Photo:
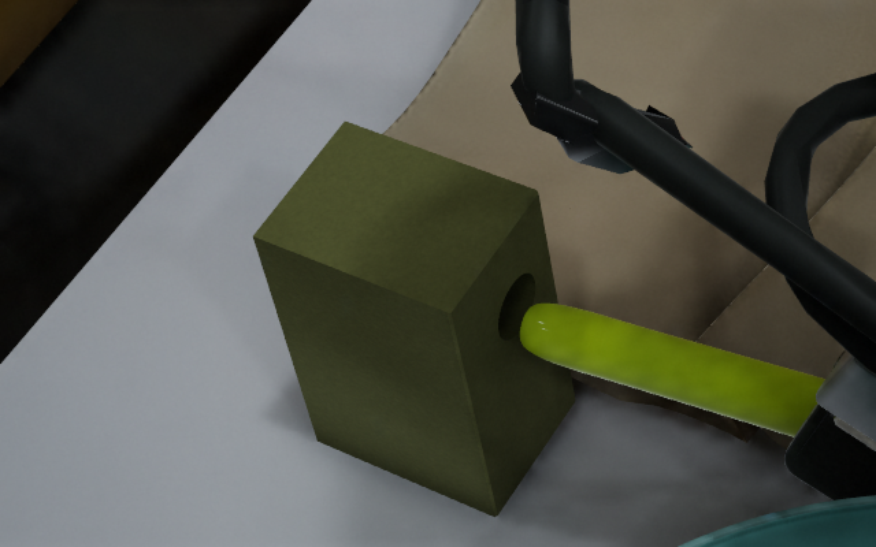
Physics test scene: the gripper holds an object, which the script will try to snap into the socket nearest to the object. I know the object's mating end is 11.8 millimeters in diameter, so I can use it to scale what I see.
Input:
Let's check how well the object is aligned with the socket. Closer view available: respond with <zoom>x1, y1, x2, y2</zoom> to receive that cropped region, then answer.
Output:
<zoom>440, 200, 710, 470</zoom>
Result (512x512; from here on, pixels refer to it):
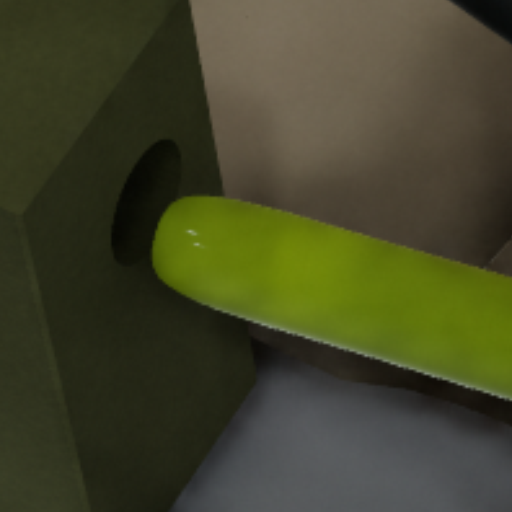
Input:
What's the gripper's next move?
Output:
Swing the object's rear end 5° down in the image, pivoting on its leading end. Move the object 2.5 mm up in the image and 4.1 mm toward the camera. Then push it straight in.
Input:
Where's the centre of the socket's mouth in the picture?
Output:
(146, 202)
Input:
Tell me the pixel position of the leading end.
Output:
(166, 236)
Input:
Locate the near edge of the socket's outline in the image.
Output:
(120, 192)
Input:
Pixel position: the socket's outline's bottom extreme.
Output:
(122, 266)
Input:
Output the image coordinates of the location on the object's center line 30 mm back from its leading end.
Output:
(432, 314)
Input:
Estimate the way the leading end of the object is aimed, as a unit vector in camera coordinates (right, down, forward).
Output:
[-0.88, -0.25, 0.40]
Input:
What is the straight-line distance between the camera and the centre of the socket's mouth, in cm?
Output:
49.1 cm
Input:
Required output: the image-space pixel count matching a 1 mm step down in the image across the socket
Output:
9.7
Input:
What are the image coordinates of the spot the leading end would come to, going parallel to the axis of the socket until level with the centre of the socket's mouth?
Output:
(152, 231)
